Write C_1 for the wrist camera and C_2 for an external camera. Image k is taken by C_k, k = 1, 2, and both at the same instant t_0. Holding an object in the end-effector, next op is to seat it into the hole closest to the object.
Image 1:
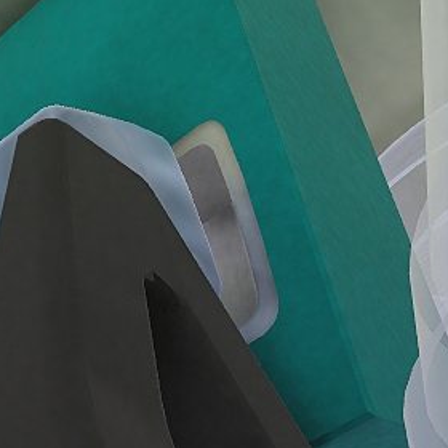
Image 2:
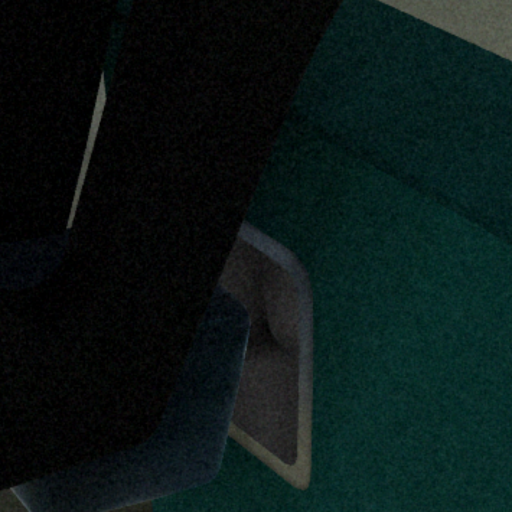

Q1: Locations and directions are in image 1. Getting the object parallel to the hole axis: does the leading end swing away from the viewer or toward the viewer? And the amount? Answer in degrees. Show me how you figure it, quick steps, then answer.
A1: Leading end at (134, 257)
10 mm back along its center line: (65, 242)
If it were straight, that would be at (60, 229)
The difference has a component of 9.0 px toward the viewer
At about 6.89 px/mm, that's 9.0 / 6.89 = 1.3 mm
Its rear end leans asin(1.3 / 10) = 7° that way, so its leading end points away from the viewer
Final answer: toward, 7°
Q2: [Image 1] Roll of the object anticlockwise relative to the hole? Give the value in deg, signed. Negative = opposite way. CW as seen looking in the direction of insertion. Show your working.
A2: Across its leading end, its midline runs from (111, 179) to (159, 340)
Matched to the hole, that would run from (108, 181) to (163, 338)
So it's rolled about 3° clockwise
Final answer: -3
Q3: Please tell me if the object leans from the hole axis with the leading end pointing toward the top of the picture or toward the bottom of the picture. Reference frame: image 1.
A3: up
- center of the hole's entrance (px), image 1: (158, 272)
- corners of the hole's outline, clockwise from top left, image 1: (69, 240), (211, 133), (265, 311), (104, 412)
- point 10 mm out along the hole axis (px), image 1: (85, 245)
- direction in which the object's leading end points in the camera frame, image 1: [0.65, 0.17, 0.74]
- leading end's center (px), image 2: (190, 346)
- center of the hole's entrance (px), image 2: (227, 329)
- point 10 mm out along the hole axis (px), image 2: (126, 370)
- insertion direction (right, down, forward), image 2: [0.76, -0.37, 0.54]
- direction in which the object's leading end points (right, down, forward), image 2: [0.76, -0.23, 0.61]
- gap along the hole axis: 3.5 mm
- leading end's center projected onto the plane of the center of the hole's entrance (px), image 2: (225, 332)
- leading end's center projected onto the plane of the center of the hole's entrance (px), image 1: (159, 266)
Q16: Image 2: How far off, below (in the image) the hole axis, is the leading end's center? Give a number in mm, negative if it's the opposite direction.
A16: 0.2
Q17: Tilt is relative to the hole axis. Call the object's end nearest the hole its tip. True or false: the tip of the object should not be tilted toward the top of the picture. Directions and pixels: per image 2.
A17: False
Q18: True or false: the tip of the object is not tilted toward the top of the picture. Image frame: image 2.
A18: True
